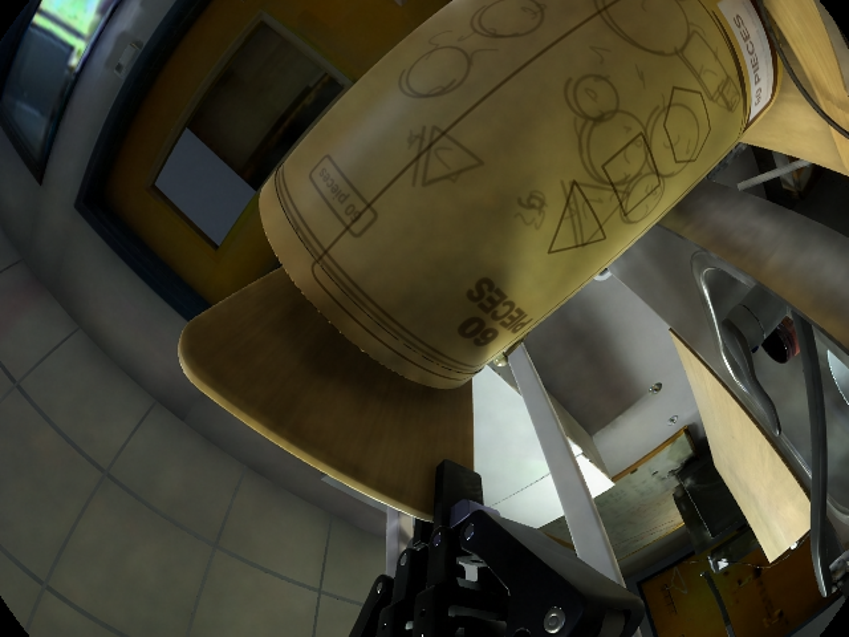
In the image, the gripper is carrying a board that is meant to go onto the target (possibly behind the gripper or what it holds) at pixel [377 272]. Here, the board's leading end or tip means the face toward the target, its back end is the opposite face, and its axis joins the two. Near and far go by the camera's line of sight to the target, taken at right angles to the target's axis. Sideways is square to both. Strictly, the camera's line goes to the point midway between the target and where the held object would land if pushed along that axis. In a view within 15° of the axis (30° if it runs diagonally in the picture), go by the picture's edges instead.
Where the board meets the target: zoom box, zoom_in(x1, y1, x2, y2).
zoom_in(120, 120, 630, 630)
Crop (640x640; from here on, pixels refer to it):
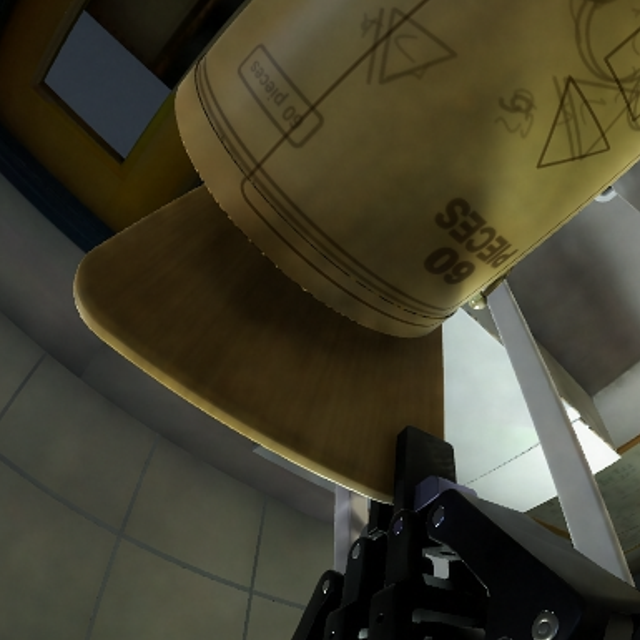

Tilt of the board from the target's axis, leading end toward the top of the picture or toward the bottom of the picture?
Up

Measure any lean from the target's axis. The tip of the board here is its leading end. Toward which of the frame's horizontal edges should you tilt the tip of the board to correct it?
Toward the bottom edge

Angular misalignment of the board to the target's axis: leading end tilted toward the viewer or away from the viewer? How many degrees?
1° toward

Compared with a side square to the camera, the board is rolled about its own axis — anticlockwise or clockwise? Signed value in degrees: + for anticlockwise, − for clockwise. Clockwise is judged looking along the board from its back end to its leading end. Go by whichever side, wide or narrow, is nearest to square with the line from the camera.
-2

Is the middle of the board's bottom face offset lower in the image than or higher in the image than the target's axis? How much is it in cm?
2.52 cm lower

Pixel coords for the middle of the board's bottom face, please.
(326, 254)

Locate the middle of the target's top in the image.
(323, 191)

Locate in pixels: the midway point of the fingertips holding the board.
(414, 451)

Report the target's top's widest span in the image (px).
351

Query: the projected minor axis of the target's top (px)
132

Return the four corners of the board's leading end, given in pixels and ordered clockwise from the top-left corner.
(46, 275), (278, 144), (439, 246), (449, 512)

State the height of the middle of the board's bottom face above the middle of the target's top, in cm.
2.12
